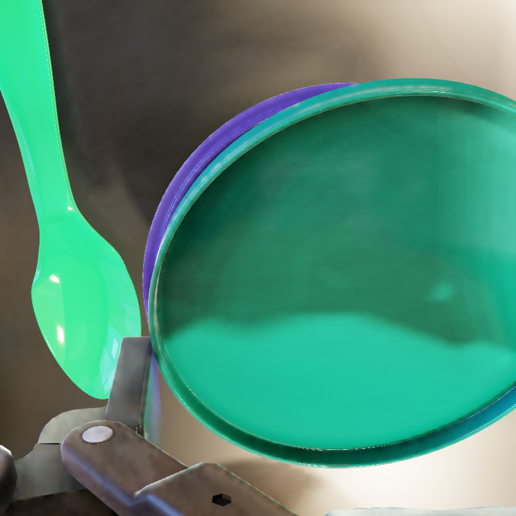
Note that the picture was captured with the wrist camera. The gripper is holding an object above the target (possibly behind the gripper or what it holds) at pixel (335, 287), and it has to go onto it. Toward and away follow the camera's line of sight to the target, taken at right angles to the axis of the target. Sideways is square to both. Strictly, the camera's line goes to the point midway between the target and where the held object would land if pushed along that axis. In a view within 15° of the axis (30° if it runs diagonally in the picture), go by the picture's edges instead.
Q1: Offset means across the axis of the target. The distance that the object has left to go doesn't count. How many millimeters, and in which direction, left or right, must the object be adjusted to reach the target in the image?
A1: 5.3 mm, left
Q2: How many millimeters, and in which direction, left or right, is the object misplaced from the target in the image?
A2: 5.3 mm, right
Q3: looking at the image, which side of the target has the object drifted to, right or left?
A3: right
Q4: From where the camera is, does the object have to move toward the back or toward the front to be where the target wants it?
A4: back
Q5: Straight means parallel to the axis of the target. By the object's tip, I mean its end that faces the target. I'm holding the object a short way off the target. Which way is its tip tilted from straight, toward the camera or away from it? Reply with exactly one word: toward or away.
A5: toward
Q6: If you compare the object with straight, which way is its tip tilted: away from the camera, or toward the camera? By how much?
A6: Toward the camera, 16 degrees
